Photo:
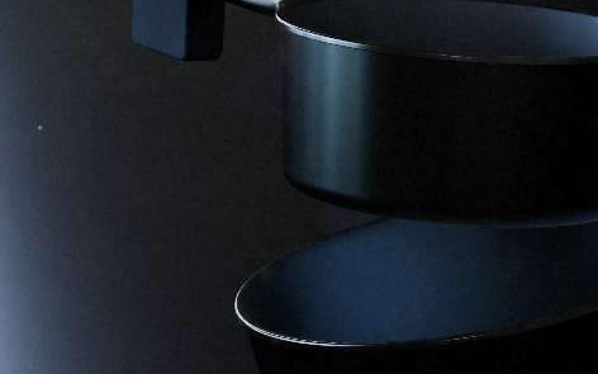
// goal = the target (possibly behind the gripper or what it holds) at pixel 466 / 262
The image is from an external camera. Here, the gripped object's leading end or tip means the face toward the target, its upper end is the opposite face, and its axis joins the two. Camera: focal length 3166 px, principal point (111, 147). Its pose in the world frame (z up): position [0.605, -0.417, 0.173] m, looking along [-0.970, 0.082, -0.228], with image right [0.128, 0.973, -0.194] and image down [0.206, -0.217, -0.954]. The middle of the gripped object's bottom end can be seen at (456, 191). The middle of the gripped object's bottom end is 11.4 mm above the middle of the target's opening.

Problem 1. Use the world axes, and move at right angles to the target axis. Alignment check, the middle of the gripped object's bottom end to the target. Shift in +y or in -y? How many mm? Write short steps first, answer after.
Move right ≈ -0.4 mm, along [0.19, 0.98, 0.00]
Move away from the camera ≈ 0.3 mm, along [-0.98, 0.19, 0.00]
y: -0.4 × 0.98 + 0.3 × 0.19 = -0.3 mm
=> -y, 0.3 mm
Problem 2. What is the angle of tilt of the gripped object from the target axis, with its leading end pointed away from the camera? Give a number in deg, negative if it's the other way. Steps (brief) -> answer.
If it were straight, the gripped object would be seen about 75° from end-on
It's seen about 79° from end-on
Its upper end leans 79 - 75 = 4° away from the camera, so its leading end points toward the camera
=> -4
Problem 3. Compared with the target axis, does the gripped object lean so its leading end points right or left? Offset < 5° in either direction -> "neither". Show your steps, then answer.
Leading end at (456, 191)
20 mm back along its center line: (466, 62)
If it were straight, that would be at (434, 65)
The difference has a component of 32.3 px right
At about 6.65 px/mm, that's 32.3 / 6.65 = 4.9 mm
Its upper end leans asin(4.9 / 20) = 14° that way, so its leading end points left
=> Left
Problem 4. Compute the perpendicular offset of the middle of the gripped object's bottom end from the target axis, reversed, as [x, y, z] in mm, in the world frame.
[-0.4, -0.4, 0.0]
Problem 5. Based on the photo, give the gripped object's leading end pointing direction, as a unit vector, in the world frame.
[0.01, -0.25, -0.97]
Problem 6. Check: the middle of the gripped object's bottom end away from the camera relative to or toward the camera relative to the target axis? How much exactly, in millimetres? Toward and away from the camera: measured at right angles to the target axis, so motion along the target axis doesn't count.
Toward, 0.3 mm
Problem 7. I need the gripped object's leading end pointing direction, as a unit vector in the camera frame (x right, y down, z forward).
[-0.05, 0.98, 0.19]
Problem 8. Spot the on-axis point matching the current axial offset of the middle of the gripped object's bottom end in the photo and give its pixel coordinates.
(453, 191)
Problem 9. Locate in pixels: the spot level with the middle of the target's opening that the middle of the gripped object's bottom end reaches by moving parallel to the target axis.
(469, 262)
